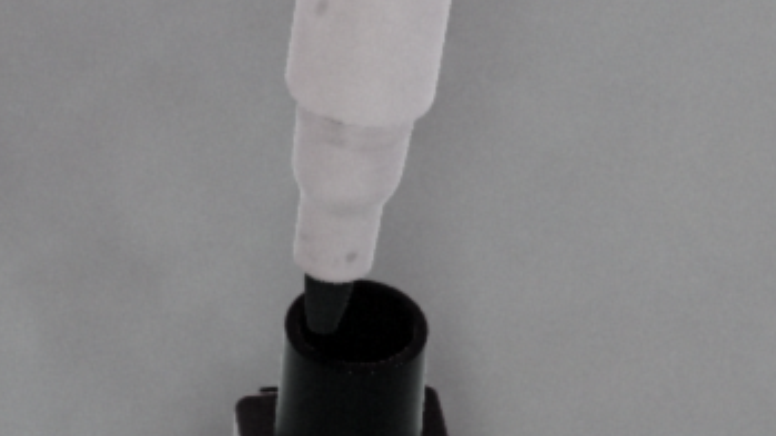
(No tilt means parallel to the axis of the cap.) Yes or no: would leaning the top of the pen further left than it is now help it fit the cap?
yes
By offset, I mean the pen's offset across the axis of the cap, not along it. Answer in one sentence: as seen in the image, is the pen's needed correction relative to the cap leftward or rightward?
Its needed correction is rightward.
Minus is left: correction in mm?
2.2 mm
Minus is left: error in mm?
-2.2 mm
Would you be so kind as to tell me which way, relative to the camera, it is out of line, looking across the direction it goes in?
Toward the camera
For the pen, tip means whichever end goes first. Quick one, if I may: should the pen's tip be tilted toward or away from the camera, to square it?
Away
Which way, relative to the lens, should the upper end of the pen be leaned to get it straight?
Toward the lens
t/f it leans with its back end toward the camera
false
